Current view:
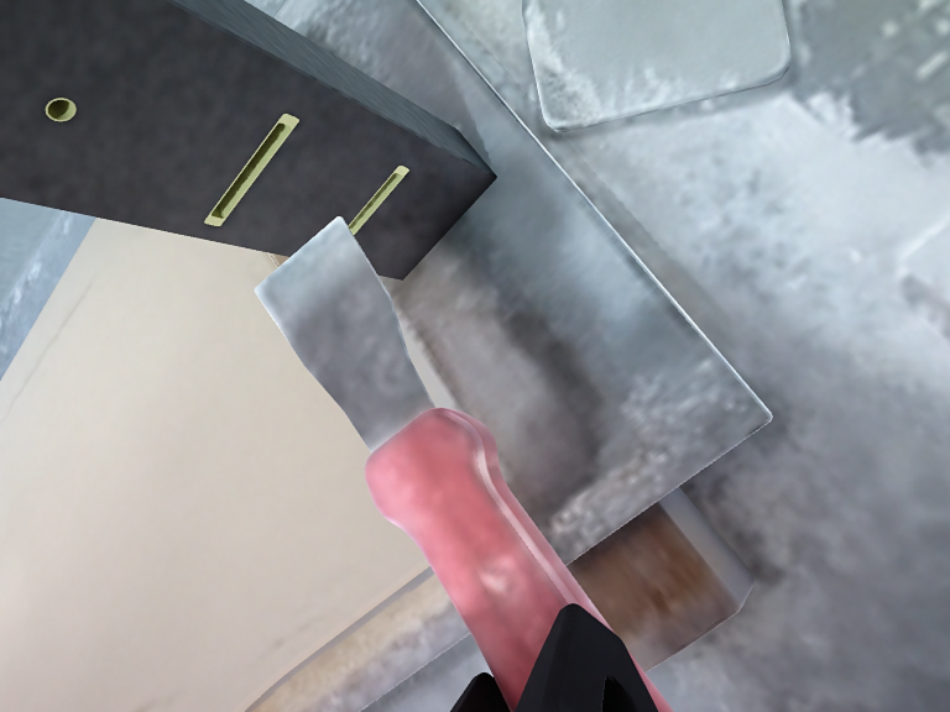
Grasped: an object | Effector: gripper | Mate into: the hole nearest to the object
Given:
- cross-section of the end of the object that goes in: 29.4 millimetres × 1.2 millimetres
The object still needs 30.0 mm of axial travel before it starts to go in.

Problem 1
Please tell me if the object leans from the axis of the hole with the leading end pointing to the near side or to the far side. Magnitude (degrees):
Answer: Near side, 1°
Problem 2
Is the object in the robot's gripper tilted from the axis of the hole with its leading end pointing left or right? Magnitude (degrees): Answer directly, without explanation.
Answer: Right, 1°
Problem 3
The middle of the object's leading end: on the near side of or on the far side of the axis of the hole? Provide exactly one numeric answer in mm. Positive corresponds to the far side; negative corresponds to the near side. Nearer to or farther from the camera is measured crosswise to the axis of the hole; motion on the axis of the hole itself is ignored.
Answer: -2
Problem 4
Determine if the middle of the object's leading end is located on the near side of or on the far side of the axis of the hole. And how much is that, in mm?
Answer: Near side, 2 mm
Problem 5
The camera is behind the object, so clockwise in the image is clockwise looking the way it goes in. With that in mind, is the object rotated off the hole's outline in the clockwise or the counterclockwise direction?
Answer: It's rotated off in the clockwise direction.
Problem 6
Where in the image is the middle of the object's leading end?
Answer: [295, 252]
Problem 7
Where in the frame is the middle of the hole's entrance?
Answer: [250, 172]
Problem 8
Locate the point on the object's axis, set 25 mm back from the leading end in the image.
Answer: [344, 329]
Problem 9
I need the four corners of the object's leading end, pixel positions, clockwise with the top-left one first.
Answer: [253, 288], [337, 213], [339, 215], [256, 289]
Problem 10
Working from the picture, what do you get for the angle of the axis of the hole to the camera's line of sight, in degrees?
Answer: 49°
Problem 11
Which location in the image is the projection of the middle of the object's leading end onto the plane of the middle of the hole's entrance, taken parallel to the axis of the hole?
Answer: [242, 170]
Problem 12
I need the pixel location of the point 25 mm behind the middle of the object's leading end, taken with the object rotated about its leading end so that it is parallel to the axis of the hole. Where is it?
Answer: [346, 327]
